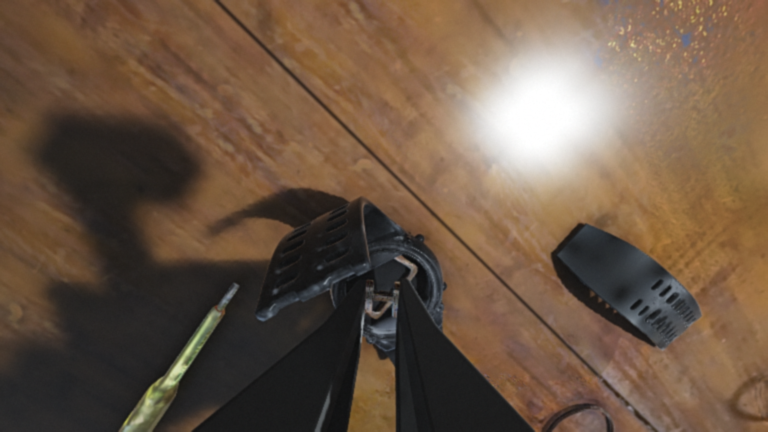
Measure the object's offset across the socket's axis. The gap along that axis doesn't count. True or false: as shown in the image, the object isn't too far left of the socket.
False
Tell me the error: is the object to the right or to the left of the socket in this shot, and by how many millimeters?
To the left, 2.2 millimeters
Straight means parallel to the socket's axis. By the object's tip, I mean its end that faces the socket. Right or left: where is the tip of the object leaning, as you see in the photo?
right
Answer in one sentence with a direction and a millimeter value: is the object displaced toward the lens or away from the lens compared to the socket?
It is displaced 3.6 mm toward the lens.
